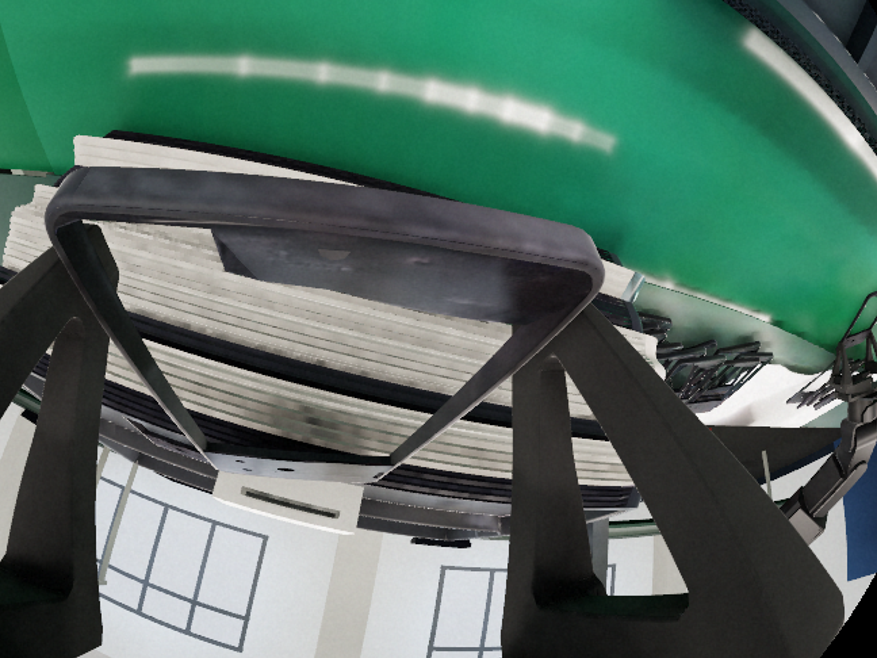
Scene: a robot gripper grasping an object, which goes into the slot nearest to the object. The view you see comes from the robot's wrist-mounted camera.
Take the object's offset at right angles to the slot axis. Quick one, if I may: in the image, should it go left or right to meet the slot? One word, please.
left
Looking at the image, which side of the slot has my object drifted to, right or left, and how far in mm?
Right, 2.5 mm
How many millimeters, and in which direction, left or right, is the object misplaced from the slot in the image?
2.5 mm, right
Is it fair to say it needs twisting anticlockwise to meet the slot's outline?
No
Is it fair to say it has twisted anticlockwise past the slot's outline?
Yes
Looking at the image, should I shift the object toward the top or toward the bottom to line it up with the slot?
Shift it toward the bottom of the image.
